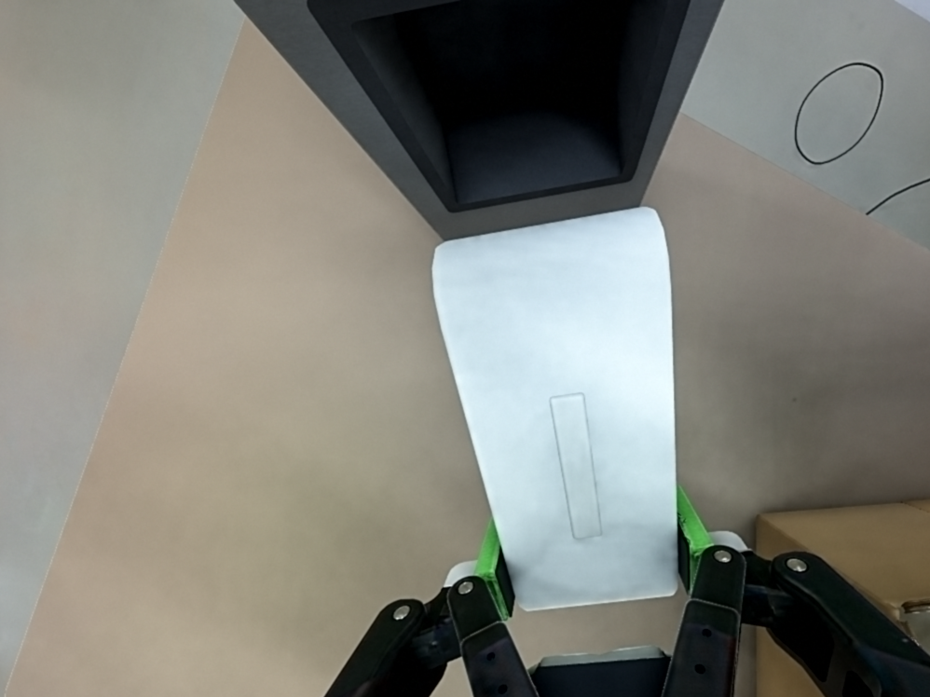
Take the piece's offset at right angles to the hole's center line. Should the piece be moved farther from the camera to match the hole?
No
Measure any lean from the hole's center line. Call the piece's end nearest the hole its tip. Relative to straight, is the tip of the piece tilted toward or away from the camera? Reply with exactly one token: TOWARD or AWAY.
TOWARD
